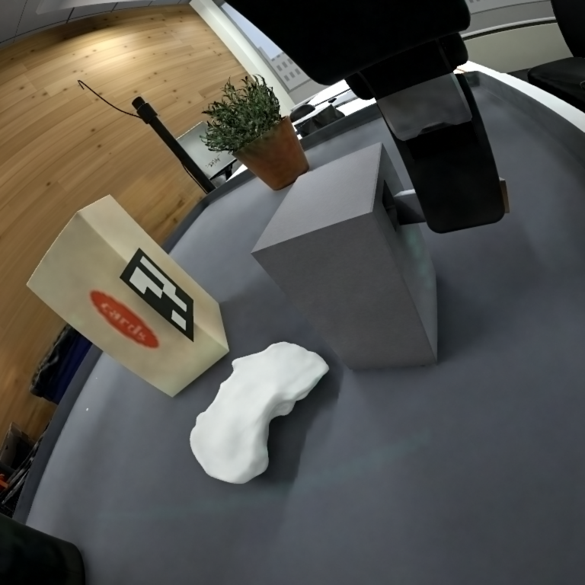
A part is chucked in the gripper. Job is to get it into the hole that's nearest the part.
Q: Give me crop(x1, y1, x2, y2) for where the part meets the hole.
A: crop(380, 90, 570, 280)
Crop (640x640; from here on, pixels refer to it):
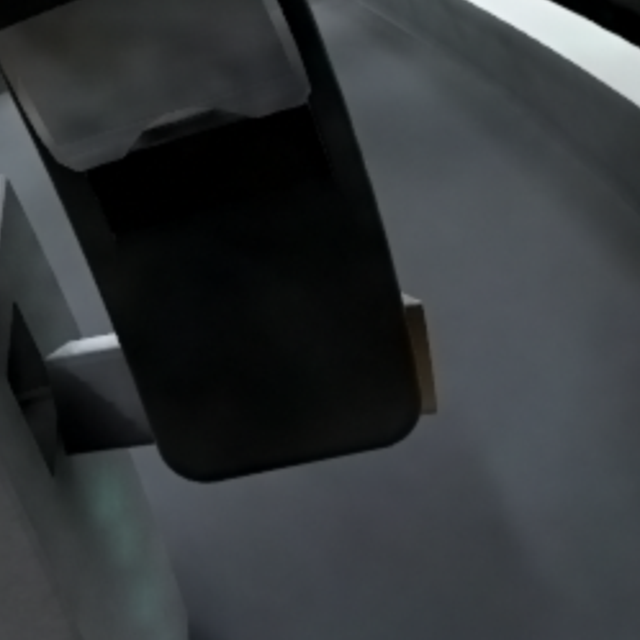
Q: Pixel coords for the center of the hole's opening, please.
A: [34, 385]
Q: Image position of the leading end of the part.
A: [68, 395]
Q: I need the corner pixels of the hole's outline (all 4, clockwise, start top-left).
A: [13, 297], [57, 391], [54, 482], [5, 378]
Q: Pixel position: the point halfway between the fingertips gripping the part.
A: [291, 399]
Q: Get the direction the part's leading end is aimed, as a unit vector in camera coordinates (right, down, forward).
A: [-0.81, 0.05, 0.58]
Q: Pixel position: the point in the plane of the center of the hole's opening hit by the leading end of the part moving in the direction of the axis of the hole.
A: [41, 403]
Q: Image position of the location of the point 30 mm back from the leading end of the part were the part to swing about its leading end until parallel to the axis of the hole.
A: [387, 310]
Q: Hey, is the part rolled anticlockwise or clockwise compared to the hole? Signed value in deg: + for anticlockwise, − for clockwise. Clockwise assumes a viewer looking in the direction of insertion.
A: -23
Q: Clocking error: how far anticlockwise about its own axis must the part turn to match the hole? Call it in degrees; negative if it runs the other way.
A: 23
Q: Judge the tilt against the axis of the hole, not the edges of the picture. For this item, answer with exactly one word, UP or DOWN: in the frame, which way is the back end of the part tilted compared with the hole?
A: DOWN
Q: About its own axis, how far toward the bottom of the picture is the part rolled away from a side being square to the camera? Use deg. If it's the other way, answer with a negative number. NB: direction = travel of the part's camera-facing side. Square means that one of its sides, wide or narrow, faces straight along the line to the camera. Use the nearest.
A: 8
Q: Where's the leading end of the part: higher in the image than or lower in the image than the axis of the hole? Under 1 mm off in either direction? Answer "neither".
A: lower
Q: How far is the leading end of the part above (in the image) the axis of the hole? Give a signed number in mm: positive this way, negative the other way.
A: -1.8
